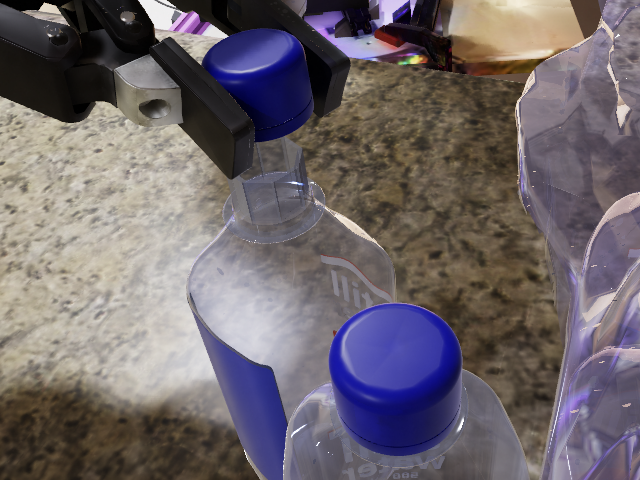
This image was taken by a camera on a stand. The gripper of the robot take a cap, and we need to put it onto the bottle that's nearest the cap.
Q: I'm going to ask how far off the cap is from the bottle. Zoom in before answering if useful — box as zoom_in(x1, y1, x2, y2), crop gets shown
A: zoom_in(130, 0, 350, 220)
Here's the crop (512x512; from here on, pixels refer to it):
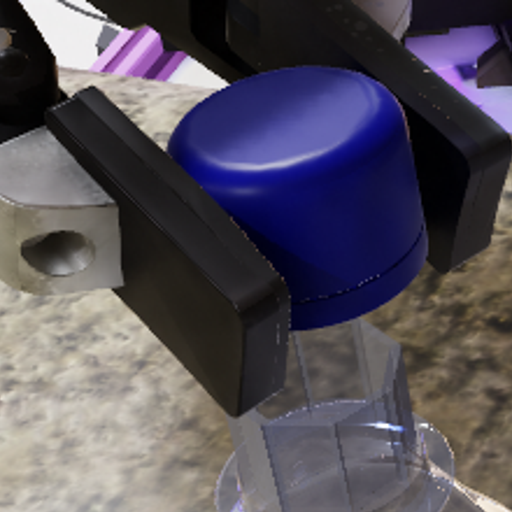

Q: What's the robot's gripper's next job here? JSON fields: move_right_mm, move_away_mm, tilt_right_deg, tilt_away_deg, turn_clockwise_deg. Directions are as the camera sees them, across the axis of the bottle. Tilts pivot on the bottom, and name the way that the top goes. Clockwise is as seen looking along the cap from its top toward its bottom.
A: {"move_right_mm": -3.2, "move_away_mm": -6.3, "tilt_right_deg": 1, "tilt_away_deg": -1, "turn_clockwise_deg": 0}
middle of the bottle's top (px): (310, 369)
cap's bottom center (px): (314, 262)
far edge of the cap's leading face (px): (300, 204)
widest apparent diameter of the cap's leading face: 232 px
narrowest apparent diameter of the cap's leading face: 126 px
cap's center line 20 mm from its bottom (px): (280, 120)
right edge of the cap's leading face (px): (427, 237)
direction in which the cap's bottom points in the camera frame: [0.15, 0.71, 0.68]
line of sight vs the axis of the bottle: 53°
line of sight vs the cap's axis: 58°
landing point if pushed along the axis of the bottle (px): (329, 335)
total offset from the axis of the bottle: 7 mm
